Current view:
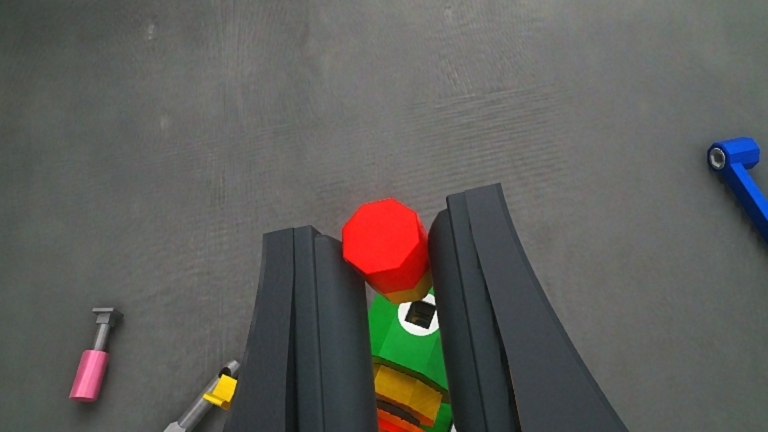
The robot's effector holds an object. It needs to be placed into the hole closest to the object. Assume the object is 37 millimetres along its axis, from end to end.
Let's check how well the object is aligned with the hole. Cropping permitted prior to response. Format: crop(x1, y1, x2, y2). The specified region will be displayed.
crop(340, 210, 470, 340)
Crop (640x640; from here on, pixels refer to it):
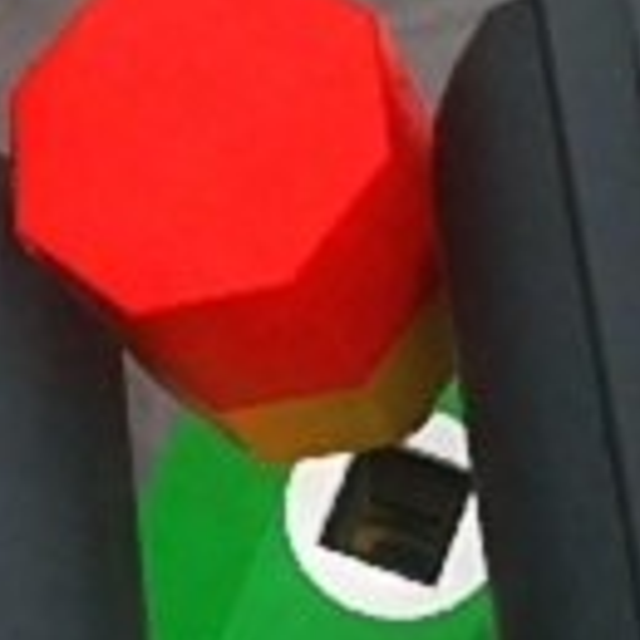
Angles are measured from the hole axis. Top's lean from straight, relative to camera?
4° toward the camera.
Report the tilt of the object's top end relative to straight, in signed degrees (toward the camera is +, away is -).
+4°
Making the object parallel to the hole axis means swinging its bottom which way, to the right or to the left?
left
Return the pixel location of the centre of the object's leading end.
(399, 408)
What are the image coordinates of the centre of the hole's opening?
(397, 508)
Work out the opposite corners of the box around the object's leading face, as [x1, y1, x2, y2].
[357, 367, 441, 449]
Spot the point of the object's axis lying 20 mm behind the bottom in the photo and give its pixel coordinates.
(301, 272)
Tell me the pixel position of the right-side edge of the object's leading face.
(441, 406)
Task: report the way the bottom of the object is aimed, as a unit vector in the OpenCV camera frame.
[0.29, 0.45, 0.85]
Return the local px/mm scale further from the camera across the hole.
16.4
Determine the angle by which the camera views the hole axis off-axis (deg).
20
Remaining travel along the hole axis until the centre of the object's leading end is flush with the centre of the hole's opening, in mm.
14.0 mm
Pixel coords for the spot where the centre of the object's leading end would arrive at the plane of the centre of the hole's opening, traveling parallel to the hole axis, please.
(397, 500)
